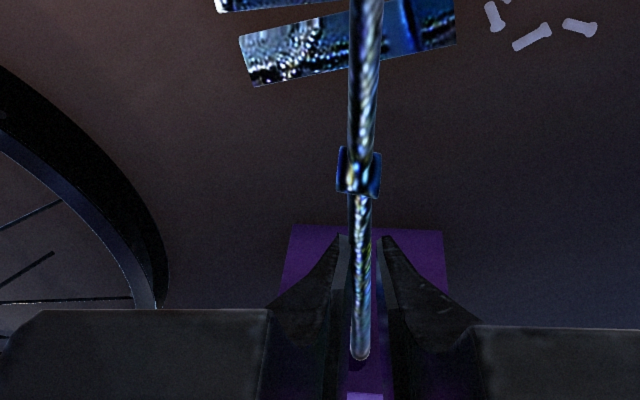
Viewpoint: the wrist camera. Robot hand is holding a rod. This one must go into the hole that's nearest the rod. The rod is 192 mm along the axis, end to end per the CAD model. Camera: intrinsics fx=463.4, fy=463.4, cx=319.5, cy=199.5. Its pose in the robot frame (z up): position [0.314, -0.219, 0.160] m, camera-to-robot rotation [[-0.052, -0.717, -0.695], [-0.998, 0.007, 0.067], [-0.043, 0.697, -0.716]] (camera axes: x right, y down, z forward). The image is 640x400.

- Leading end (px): (360, 349)
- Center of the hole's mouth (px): (353, 356)
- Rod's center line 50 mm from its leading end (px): (363, 272)
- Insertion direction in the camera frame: [0.05, 0.72, 0.69]
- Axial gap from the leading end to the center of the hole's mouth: 2.7 mm
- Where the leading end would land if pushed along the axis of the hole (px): (360, 353)
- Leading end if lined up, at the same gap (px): (353, 353)
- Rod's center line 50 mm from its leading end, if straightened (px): (361, 271)
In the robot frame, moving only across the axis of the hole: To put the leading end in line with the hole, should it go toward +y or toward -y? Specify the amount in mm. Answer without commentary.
+y, 2.7 mm
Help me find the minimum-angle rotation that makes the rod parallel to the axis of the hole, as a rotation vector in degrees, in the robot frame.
[0, 0, 1]
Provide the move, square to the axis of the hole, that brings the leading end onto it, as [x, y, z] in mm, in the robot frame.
[0.0, 2.7, 1.5]
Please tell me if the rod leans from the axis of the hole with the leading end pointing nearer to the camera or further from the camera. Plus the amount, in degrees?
0 degrees
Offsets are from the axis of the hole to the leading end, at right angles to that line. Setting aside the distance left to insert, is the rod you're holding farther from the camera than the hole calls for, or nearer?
Farther
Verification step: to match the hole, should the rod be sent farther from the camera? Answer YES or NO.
NO
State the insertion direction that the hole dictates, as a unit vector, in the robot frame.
[-1.00, 0.00, 0.00]
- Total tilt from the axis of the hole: 1 degree
